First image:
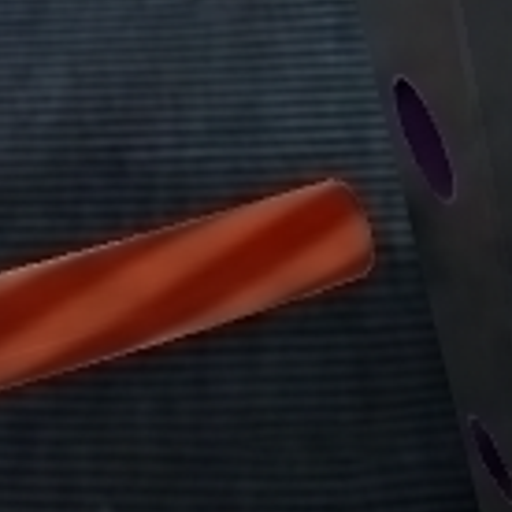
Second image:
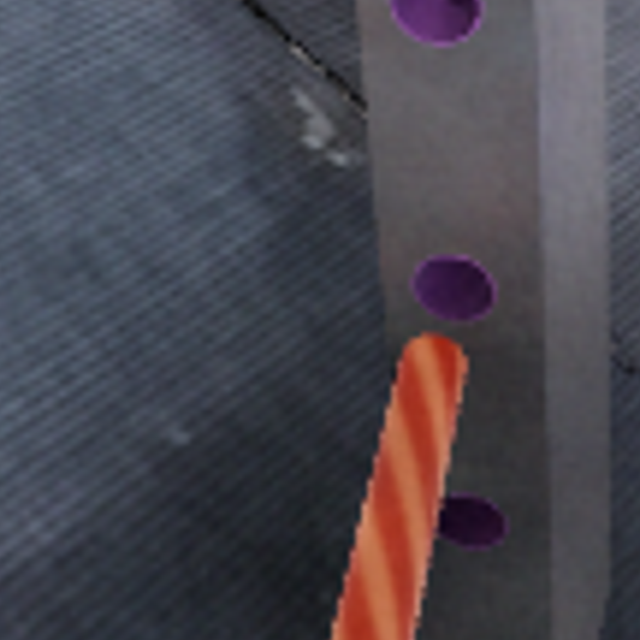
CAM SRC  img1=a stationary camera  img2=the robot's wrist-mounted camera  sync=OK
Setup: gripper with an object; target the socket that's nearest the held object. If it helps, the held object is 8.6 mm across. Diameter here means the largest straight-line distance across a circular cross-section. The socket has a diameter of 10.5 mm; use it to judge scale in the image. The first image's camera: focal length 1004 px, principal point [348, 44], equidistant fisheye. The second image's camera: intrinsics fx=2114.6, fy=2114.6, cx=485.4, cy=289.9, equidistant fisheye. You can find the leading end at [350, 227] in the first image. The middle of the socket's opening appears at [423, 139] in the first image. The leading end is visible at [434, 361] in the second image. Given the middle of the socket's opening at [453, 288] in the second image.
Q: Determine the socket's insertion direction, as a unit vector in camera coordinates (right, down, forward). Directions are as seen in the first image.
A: [0.91, -0.35, 0.22]
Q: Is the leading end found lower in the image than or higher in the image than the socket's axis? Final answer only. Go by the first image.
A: lower
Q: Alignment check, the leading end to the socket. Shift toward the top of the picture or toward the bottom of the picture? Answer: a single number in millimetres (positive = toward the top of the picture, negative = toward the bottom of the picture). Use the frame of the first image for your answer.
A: +4.3
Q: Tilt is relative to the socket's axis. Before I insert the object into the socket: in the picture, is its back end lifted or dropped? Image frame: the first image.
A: Lifted
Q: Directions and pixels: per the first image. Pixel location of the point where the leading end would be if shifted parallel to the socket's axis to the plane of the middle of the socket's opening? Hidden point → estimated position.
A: [429, 193]
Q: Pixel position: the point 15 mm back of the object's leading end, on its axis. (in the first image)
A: [182, 279]
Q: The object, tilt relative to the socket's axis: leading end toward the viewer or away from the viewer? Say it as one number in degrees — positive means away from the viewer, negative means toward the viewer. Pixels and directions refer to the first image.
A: +12
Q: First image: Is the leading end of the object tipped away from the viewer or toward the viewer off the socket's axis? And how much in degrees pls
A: 12° away
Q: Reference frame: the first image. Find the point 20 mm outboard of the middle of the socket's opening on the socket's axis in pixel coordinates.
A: [191, 235]
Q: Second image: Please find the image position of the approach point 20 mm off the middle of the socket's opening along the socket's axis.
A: [421, 389]
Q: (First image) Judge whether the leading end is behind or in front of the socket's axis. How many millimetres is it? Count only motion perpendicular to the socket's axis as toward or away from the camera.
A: 5.1 mm behind
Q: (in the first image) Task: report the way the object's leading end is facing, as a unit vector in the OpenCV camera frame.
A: [0.89, -0.22, 0.40]
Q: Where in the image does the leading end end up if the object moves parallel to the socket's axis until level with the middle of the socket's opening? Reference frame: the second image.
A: [445, 325]
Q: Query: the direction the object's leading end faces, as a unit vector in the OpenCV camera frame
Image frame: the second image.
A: [0.09, -0.46, 0.88]
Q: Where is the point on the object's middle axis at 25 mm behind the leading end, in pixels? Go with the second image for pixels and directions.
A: [411, 463]
